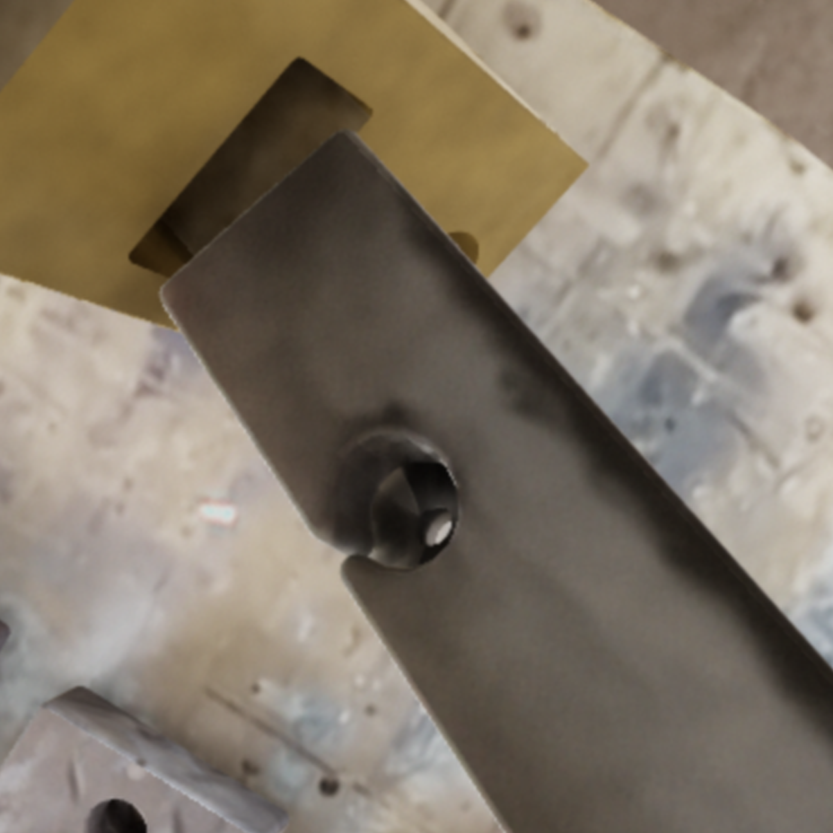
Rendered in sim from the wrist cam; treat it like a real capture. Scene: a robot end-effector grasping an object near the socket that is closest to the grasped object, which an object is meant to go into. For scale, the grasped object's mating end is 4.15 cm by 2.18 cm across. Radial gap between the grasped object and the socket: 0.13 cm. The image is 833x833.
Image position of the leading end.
(281, 239)
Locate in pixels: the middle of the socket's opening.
(254, 183)
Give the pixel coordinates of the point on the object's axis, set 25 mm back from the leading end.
(352, 329)
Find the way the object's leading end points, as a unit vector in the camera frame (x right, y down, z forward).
[-0.57, -0.64, 0.51]
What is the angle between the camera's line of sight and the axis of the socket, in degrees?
52
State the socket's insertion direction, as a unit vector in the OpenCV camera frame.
[-0.65, -0.68, 0.33]
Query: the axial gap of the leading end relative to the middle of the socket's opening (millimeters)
11.6
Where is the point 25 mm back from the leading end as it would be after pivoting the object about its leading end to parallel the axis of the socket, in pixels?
(370, 338)
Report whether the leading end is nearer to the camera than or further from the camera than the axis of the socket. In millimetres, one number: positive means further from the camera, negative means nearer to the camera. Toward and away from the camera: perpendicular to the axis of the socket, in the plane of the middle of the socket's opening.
0.5
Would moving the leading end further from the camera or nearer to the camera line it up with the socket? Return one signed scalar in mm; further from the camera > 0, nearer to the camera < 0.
-0.5
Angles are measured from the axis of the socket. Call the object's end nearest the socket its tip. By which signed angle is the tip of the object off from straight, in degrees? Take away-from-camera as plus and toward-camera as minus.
+11°
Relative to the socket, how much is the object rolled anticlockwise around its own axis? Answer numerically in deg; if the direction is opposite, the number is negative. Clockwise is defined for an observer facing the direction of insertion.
-8
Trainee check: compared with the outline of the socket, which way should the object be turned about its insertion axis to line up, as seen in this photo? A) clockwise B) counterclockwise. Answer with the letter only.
B
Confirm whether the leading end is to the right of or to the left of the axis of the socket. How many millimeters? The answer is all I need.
2.9 mm left
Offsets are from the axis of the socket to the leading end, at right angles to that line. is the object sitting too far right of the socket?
no
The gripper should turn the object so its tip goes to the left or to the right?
So the tip goes to the left.
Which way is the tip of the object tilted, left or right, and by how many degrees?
Right, 3 degrees
